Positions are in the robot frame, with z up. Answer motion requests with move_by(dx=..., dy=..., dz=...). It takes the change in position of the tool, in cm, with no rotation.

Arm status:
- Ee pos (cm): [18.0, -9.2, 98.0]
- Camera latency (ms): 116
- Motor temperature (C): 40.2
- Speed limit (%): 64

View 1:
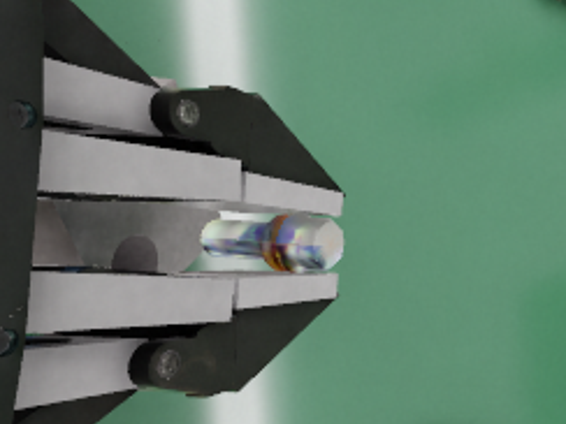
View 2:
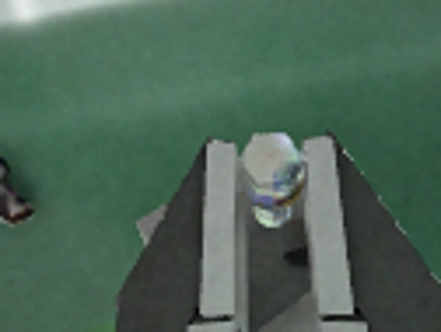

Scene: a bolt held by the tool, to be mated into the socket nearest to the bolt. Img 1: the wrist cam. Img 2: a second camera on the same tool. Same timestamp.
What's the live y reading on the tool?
-9.2
